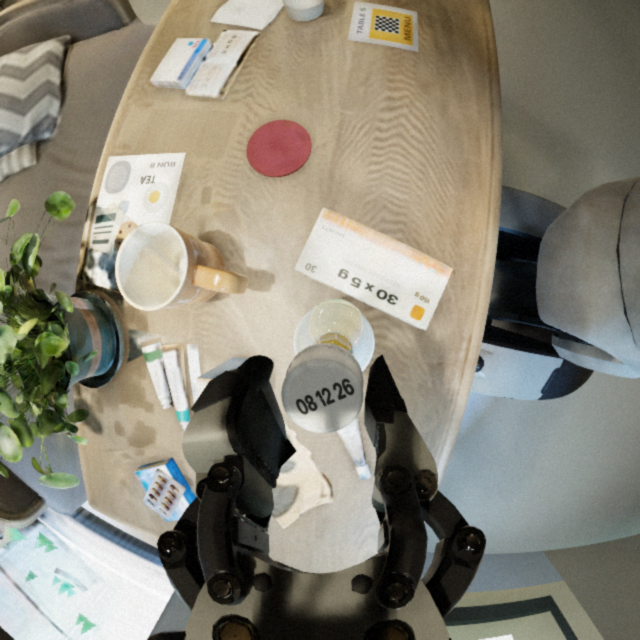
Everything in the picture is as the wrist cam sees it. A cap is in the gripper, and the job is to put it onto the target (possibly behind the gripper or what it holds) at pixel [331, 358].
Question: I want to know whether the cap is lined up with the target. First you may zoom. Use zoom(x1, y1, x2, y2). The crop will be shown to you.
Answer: zoom(260, 310, 390, 440)
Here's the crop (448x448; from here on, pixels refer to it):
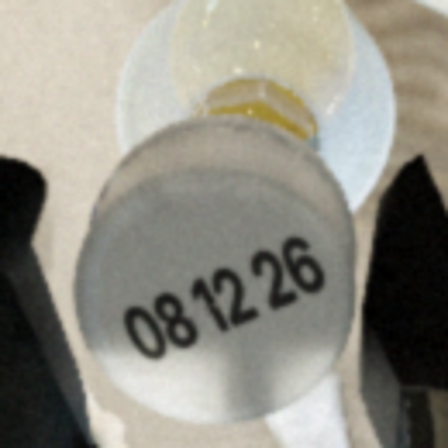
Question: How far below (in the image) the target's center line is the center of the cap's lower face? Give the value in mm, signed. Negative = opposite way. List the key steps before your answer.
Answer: Leading end at [223, 238], target at [246, 167]
Gap along the axis ≈ 57.8 mm
Pushed straight on, it lands at [238, 149]
Its miss has a component of 17.6 px up in the image
Scale that way ≈ 5.6 px/mm
Offset = 17.6 / 5.6 = 3.1 mm
Answer: -3.1
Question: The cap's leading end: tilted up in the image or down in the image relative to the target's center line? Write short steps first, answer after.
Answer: Leading end at [223, 238]
20 mm back along its center line: [213, 301]
If it were straight, that would be at [215, 289]
The difference has a component of 12.3 px down in the image
At about 8.91 px/mm, that's 12.3 / 8.91 = 1.4 mm
Its back end leans asin(1.4 / 20) = 4° that way, so its leading end points up in the image
Answer: Up
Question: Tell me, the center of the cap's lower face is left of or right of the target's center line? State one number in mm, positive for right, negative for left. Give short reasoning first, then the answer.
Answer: Leading end at [223, 238], target at [246, 167]
Gap along the axis ≈ 57.8 mm
Pushed straight on, it lands at [238, 149]
Its miss has a component of 8.1 px left
Scale that way ≈ 5.73 px/mm
Offset = 8.1 / 5.73 = 1.4 mm
Answer: -1.4
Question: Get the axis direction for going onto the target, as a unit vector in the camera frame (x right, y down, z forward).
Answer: [0.06, -0.09, 0.99]
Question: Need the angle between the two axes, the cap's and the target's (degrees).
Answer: 4°
